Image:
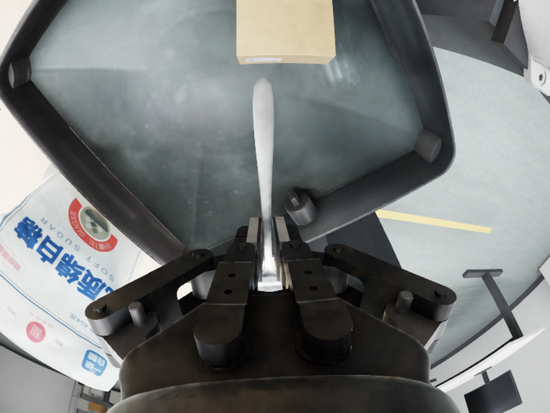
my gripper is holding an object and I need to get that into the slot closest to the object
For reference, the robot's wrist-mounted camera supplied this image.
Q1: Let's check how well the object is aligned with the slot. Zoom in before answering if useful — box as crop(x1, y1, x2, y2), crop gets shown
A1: crop(180, 50, 300, 170)
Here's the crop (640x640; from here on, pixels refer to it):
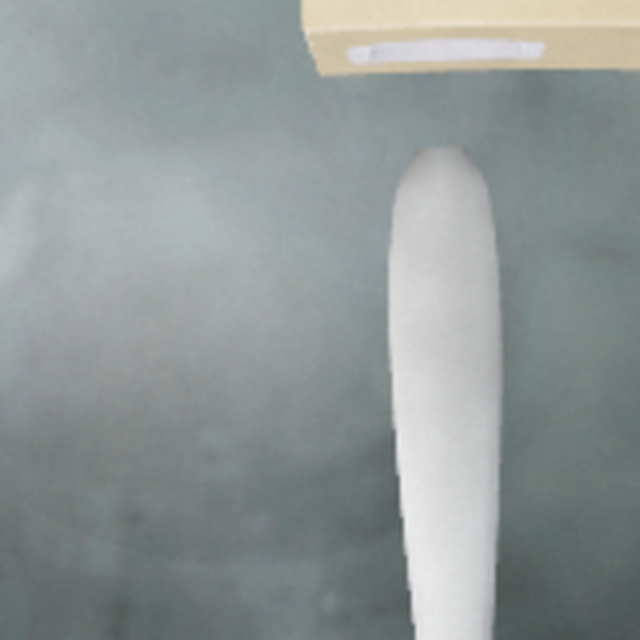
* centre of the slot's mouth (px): (445, 49)
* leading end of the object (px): (440, 148)
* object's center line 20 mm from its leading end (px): (445, 347)
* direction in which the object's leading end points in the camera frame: [-0.02, -0.93, -0.37]
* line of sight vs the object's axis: 84°
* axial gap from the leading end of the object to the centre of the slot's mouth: 0.9 cm
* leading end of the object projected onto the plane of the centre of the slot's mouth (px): (438, 61)
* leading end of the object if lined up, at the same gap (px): (448, 139)
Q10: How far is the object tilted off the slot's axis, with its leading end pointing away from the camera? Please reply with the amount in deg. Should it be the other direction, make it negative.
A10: -5
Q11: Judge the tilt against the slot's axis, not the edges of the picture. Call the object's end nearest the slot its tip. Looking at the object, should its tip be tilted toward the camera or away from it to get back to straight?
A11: away
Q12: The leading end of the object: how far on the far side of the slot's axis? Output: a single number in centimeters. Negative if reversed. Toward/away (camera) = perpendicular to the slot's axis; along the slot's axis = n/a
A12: 0.4
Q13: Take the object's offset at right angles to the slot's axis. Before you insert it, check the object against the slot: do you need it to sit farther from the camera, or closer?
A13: Closer
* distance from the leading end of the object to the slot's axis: 0.4 cm
